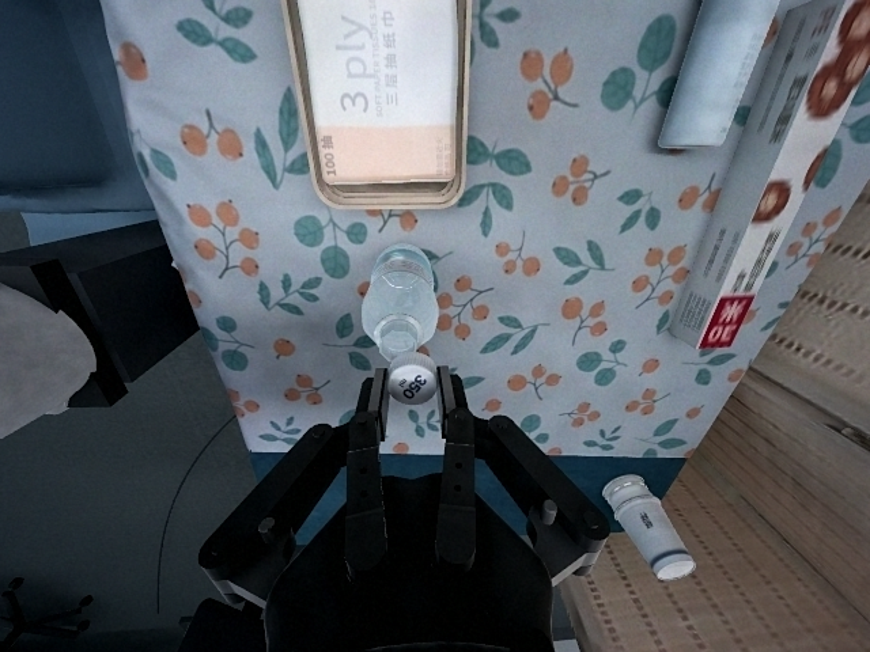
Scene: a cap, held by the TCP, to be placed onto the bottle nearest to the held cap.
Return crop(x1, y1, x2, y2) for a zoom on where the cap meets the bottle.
crop(320, 300, 460, 440)
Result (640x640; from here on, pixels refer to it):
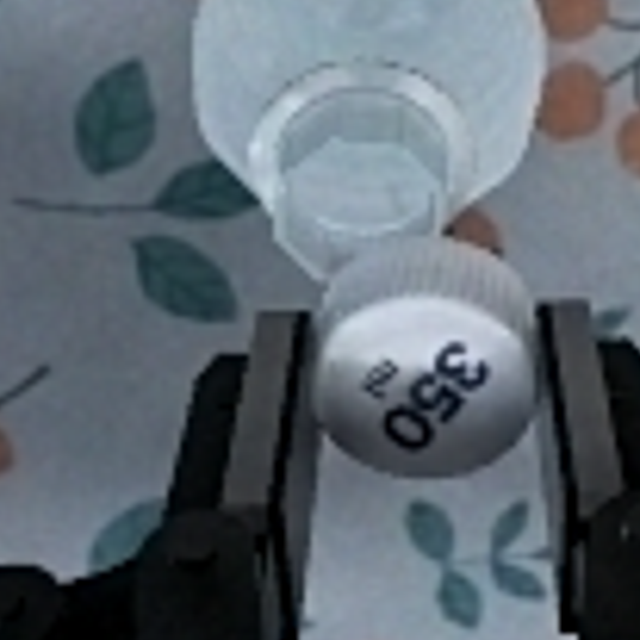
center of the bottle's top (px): (360, 215)
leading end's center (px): (429, 327)
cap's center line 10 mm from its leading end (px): (425, 373)
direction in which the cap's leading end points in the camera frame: [-0.01, -0.46, 0.89]
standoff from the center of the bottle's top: 7.5 mm
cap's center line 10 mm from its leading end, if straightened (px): (430, 373)
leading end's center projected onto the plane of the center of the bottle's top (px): (428, 295)
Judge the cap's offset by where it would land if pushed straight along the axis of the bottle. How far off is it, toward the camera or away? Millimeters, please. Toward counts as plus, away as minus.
-13.0 mm
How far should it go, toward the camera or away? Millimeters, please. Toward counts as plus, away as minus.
+13.0 mm
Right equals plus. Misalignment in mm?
9.7 mm
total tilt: 3 degrees
